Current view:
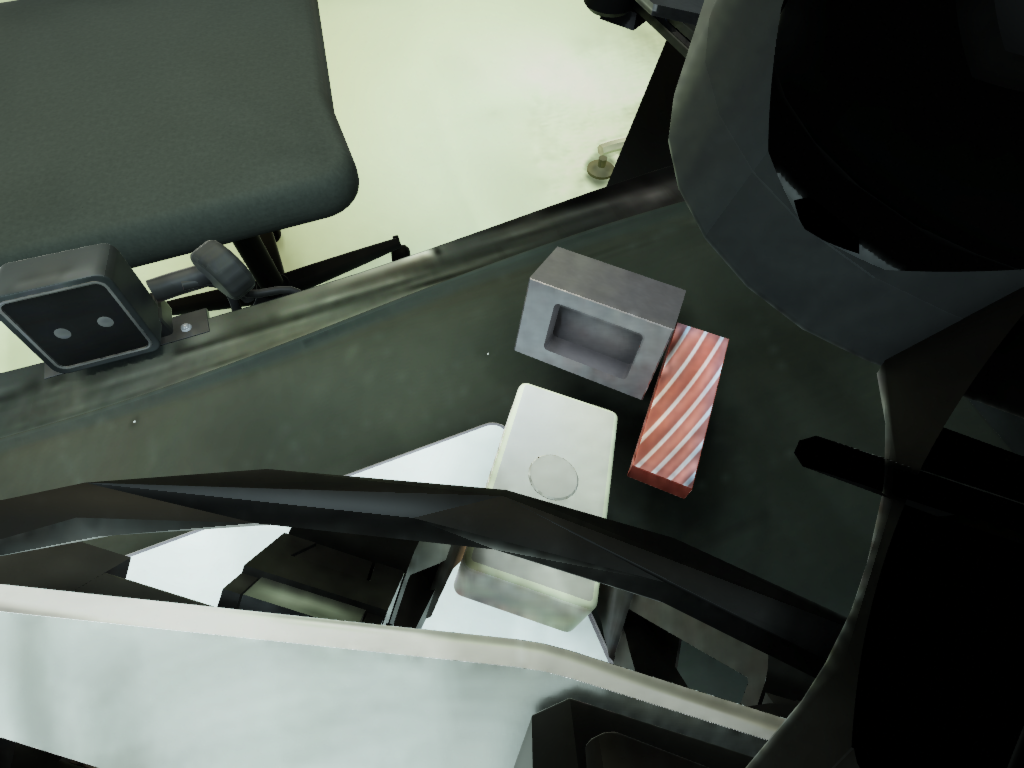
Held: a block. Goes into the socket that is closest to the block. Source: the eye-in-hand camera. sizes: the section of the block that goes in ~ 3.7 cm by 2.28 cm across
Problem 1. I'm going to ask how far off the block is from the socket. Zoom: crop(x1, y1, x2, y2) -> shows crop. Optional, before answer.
crop(360, 240, 800, 680)
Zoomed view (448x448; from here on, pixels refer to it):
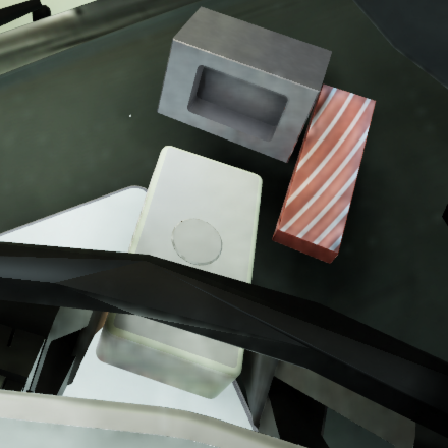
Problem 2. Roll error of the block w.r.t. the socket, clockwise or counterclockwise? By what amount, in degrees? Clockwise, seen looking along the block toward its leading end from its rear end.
clockwise, 5 deg
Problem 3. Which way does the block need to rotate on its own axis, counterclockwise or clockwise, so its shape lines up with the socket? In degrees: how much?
counterclockwise, 5 deg
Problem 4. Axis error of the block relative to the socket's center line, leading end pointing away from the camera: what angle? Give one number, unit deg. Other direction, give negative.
-6
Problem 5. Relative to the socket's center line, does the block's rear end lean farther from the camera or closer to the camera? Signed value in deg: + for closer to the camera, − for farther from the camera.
-6
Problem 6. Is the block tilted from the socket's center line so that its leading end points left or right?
left
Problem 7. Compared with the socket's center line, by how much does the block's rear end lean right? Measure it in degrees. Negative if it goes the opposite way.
10
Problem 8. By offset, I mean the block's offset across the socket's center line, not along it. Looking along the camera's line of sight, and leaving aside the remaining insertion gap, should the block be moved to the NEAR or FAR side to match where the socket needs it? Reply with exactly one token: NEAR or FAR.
NEAR
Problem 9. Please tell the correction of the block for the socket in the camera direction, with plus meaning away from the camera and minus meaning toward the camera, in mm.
-9.2 mm
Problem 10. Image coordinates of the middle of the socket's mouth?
(235, 104)
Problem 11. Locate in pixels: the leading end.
(205, 177)
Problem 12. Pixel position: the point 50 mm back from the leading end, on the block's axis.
(176, 299)
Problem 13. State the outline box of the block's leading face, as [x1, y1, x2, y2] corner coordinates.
[153, 141, 263, 210]
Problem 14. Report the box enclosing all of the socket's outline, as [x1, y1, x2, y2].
[186, 63, 289, 143]
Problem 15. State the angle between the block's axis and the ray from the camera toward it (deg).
49 deg
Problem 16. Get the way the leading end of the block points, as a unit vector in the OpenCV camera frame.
[0.24, -0.69, 0.68]
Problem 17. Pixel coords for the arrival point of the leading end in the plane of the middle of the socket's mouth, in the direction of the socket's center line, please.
(233, 124)
